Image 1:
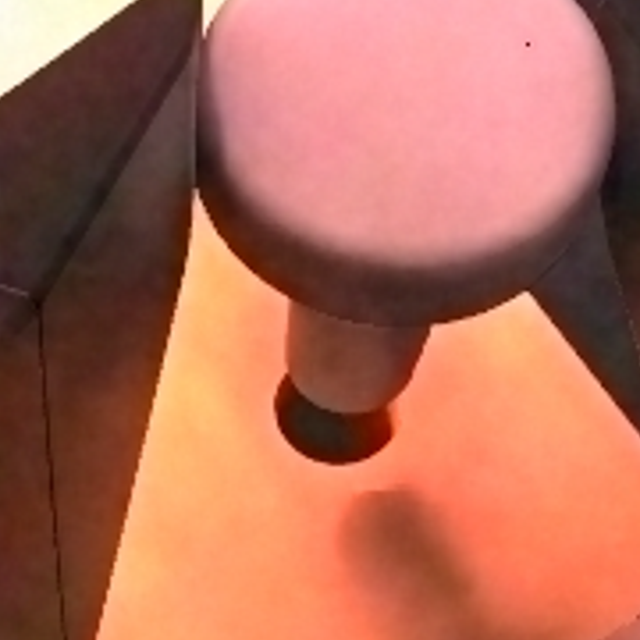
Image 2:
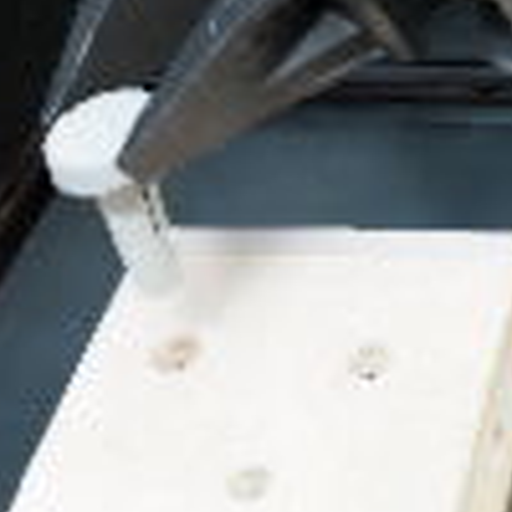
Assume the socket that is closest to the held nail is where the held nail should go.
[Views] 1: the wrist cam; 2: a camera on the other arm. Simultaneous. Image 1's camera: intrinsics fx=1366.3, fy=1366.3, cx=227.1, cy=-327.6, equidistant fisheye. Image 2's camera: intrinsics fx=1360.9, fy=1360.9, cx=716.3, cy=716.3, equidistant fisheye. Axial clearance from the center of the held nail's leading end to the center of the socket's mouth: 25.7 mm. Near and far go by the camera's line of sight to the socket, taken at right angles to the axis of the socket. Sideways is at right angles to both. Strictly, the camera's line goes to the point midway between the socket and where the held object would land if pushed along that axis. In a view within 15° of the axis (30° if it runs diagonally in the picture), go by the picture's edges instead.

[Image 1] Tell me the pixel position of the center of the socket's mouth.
[338, 406]
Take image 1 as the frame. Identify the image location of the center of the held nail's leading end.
[350, 355]
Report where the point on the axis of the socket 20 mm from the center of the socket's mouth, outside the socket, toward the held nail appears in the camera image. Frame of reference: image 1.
[350, 349]
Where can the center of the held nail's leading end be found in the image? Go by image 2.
[160, 281]
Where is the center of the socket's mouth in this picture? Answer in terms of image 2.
[174, 352]
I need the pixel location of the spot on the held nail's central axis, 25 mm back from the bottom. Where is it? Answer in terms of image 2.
[135, 214]
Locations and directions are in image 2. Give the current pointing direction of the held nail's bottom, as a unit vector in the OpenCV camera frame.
[-0.01, 0.50, 0.87]
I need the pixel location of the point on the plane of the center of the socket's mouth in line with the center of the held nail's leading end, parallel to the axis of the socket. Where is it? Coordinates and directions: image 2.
[183, 346]
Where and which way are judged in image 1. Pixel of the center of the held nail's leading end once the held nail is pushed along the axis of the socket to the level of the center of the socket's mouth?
[334, 428]
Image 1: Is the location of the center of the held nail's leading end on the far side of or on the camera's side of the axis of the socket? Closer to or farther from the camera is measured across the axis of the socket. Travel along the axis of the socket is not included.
Camera's side
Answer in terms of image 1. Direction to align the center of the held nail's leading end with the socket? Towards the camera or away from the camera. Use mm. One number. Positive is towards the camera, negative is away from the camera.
-3.0
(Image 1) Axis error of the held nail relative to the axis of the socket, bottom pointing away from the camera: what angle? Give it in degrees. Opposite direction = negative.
-1
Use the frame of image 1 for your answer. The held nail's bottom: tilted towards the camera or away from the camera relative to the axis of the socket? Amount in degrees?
1° towards
